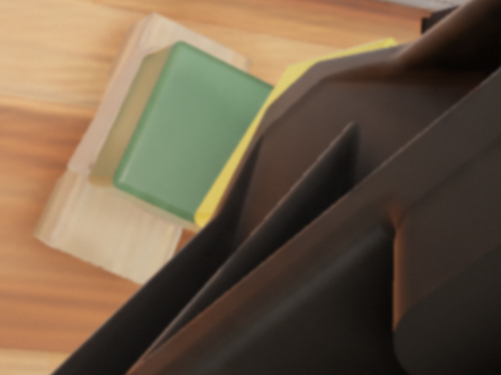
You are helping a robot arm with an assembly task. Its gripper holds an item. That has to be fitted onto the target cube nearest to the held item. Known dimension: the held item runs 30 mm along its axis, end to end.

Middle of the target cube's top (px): (213,141)
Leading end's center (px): (310,192)
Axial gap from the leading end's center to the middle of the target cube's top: 34 mm
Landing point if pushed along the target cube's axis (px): (241,185)
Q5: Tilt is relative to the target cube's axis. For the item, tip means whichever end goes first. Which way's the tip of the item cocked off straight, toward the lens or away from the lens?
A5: Toward
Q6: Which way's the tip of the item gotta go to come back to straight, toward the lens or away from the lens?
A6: Away
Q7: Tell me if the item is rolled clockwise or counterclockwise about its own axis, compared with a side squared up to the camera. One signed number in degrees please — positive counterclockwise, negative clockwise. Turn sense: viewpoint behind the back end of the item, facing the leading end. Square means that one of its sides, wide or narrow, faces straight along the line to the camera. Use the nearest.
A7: -35
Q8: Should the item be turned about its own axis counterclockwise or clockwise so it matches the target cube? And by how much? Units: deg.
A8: Counterclockwise, 12°
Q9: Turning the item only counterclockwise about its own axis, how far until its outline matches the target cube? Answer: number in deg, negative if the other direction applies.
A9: 12
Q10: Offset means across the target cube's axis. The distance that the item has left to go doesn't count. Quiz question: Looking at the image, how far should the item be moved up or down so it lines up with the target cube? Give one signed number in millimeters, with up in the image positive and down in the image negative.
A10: +8 mm
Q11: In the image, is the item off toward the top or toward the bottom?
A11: Bottom
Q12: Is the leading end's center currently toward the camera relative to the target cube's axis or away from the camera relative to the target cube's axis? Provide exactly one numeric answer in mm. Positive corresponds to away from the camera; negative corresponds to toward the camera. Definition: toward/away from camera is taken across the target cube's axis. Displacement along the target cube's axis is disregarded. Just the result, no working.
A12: 6
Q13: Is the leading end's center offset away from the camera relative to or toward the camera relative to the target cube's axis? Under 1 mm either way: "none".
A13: Away
